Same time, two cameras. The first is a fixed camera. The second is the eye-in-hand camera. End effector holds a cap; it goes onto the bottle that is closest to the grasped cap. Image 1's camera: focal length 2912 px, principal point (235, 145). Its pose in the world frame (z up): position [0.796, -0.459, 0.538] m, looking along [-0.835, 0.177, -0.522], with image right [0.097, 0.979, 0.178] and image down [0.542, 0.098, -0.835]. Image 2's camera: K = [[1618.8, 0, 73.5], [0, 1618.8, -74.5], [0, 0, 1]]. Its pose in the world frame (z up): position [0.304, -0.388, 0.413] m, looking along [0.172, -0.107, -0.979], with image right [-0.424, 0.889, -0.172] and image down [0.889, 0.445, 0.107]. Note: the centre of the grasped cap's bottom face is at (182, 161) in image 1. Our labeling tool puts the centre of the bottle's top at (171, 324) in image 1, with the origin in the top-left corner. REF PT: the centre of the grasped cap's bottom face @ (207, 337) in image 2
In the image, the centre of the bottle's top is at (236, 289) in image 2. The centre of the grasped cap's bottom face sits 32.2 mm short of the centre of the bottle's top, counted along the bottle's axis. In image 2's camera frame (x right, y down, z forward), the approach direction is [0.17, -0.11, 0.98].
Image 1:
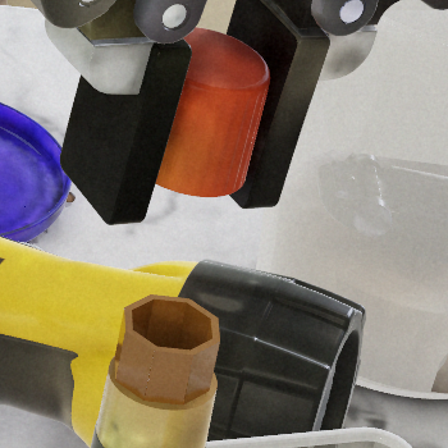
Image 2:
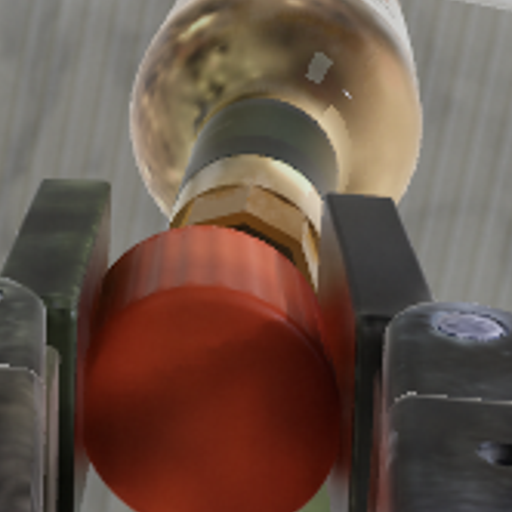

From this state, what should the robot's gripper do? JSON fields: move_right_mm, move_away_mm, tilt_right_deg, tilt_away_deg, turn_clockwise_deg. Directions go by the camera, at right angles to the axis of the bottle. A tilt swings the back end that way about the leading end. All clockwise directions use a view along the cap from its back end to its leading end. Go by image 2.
{"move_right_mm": 1.8, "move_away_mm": 5.8, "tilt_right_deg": -6, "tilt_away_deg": -1, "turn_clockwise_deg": 0}
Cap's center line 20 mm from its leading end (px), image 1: (213, 67)
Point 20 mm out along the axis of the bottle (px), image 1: (190, 235)
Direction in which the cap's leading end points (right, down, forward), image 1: [-0.28, 0.83, 0.49]
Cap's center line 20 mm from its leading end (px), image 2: (209, 431)
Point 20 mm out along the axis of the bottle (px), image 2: (222, 352)
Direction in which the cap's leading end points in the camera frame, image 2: [0.07, -0.14, 0.99]
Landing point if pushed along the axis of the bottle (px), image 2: (232, 238)
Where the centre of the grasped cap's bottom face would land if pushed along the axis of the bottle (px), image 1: (153, 306)
